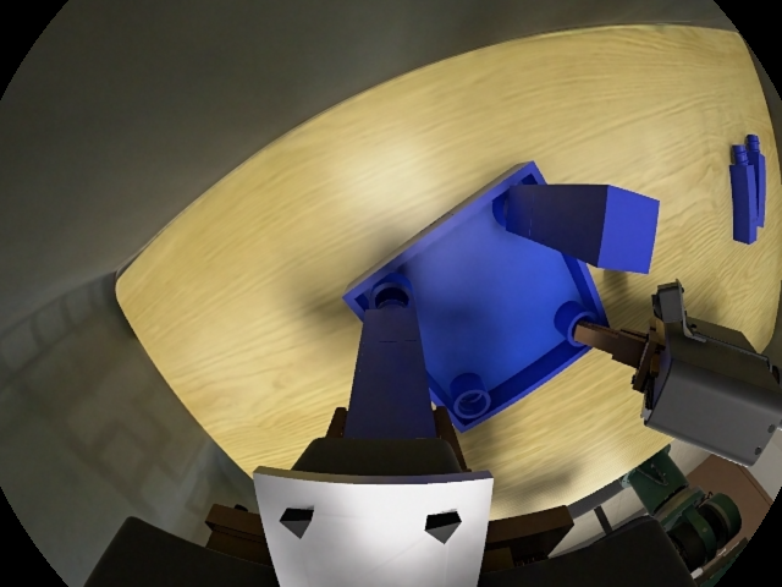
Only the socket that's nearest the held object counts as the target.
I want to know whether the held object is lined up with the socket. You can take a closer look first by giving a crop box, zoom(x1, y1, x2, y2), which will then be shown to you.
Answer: zoom(310, 240, 460, 390)
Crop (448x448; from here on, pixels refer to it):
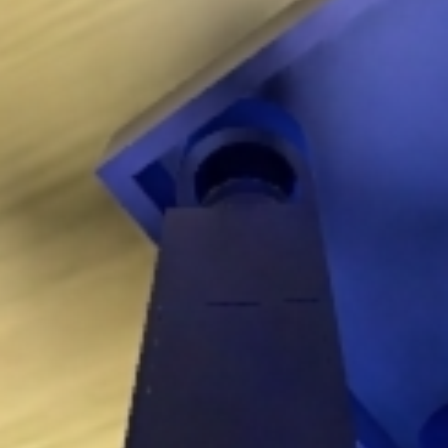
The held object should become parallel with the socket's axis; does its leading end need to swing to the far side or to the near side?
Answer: Far side
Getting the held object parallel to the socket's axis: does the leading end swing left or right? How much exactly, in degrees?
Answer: Right, 1 degree
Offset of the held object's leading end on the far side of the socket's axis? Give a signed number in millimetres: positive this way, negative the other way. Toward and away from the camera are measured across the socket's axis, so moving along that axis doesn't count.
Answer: 5
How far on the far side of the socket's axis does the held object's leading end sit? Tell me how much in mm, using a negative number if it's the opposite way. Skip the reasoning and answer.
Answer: 5
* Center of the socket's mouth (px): (245, 192)
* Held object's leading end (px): (245, 217)
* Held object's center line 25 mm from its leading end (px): (245, 271)
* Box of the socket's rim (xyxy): [190, 141, 299, 242]
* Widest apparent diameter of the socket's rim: 109 px
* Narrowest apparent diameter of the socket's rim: 100 px
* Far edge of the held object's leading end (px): (243, 256)
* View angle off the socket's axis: 21 degrees
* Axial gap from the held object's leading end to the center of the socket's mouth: 2 mm
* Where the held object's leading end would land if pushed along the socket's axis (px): (245, 214)
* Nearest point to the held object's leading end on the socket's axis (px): (244, 195)
